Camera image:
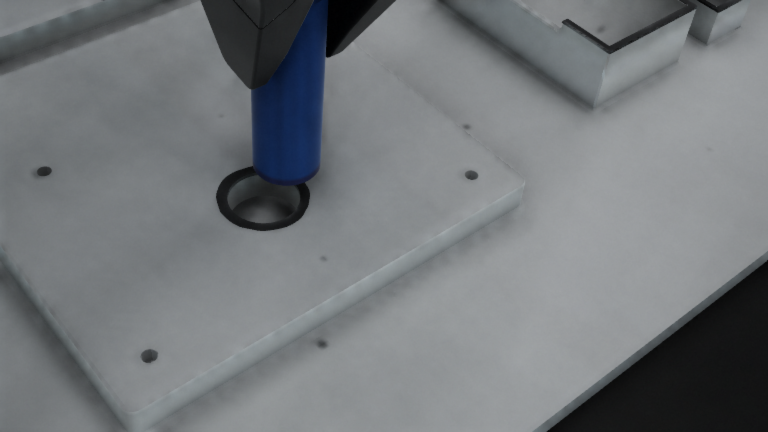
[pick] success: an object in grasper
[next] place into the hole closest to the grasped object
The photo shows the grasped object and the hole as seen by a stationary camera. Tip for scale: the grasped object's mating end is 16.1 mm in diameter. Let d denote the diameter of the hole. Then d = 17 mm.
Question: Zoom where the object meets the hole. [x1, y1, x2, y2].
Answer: [120, 0, 410, 290]
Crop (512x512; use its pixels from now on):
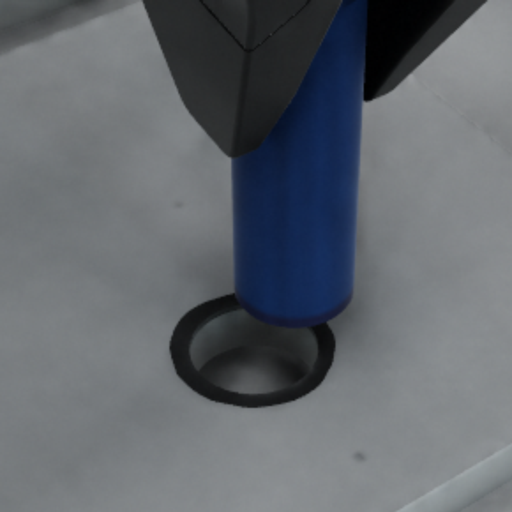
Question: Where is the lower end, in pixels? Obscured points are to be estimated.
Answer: [294, 288]
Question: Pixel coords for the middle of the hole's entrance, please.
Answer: [254, 347]
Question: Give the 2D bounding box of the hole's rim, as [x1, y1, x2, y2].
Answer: [190, 303, 318, 393]
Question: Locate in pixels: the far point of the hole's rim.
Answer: [254, 303]
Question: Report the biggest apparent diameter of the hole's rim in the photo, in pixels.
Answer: 128 px
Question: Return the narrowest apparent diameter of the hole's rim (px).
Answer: 90 px
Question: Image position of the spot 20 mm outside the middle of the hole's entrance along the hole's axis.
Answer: [251, 235]
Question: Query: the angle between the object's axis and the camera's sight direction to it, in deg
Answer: 46.2 degrees
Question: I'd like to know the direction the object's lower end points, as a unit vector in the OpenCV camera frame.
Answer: [-0.08, 0.68, 0.72]
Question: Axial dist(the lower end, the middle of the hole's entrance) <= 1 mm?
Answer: no
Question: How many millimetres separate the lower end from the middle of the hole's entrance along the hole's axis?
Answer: 5 mm
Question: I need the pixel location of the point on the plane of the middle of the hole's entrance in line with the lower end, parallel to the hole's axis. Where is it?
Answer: [294, 317]
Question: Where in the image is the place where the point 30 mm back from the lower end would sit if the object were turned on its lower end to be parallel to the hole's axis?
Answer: [293, 108]
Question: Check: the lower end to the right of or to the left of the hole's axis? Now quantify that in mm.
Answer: right, 5 mm
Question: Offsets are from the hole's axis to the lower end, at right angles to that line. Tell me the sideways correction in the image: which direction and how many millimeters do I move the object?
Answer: Left, 5 mm
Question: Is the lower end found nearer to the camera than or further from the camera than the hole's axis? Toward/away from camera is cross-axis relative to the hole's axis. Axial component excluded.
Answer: further
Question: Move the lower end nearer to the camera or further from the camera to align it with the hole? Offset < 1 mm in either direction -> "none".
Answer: nearer
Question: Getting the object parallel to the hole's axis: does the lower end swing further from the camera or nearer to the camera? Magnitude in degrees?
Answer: nearer, 0.6 degrees
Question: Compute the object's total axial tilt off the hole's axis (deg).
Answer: 0.8 degrees
